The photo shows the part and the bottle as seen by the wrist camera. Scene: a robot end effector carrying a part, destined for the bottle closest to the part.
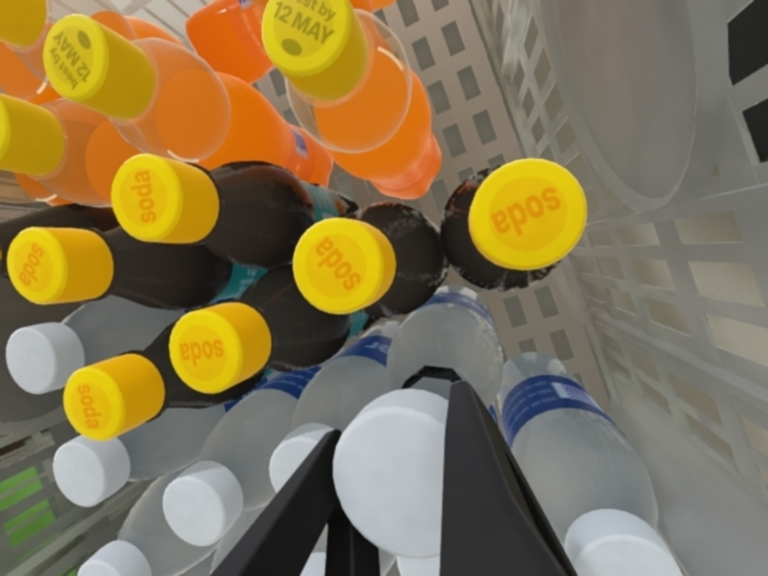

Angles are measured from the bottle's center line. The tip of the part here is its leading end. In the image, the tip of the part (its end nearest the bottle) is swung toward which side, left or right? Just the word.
right
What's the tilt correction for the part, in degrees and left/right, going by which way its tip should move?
7° left
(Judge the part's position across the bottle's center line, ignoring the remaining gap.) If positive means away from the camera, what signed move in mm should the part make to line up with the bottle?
+7.0 mm
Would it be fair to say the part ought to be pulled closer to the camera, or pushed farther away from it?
pushed
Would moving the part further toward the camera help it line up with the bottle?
No
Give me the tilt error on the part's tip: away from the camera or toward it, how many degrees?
Away from the camera, 2°
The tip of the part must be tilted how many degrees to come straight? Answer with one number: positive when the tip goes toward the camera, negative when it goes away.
+2°
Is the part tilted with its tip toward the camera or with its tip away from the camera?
It's tilted 2° with its tip away from the camera.
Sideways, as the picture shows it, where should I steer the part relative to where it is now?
Further right
